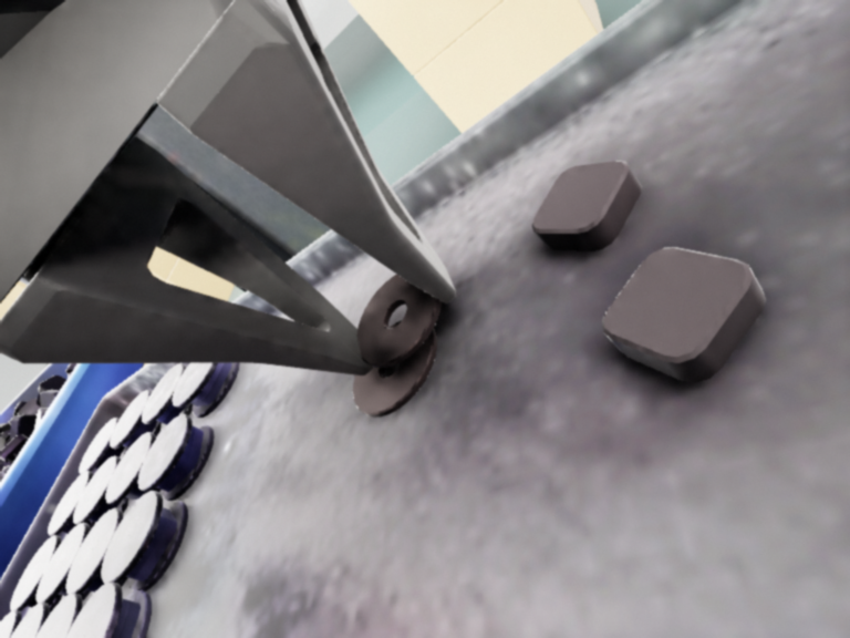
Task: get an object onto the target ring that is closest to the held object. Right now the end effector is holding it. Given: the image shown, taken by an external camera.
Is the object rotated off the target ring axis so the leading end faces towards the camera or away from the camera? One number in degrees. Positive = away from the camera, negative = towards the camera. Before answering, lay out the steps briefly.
If it were straight, the object would be seen about 60° from end-on
It's seen about 55° from end-on
Its rear end leans 60 - 55 = 5° towards the camera, so its leading end points away from the camera
So: 5
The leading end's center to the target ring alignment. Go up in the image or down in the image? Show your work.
Leading end at (400, 318), target ring at (390, 363)
Gap along the axis ≈ 4.3 mm
Pushed straight on, it lands at (411, 326)
Its miss has a component of 41.9 px up in the image
Scale that way ≈ 3.75 px/mm
Offset = 41.9 / 3.75 = 11.2 mm
So: Down
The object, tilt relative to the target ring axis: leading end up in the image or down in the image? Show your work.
Leading end at (400, 318)
10 mm back along its center line: (373, 299)
If it were straight, that would be at (373, 297)
The difference has a component of 1.9 px down in the image
At about 3.92 px/mm, that's 1.9 / 3.92 = 0.5 mm
Its rear end leans asin(0.5 / 10) = 3° that way, so its leading end points up in the image
So: Up
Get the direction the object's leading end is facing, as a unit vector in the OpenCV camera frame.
[0.64, 0.47, 0.60]
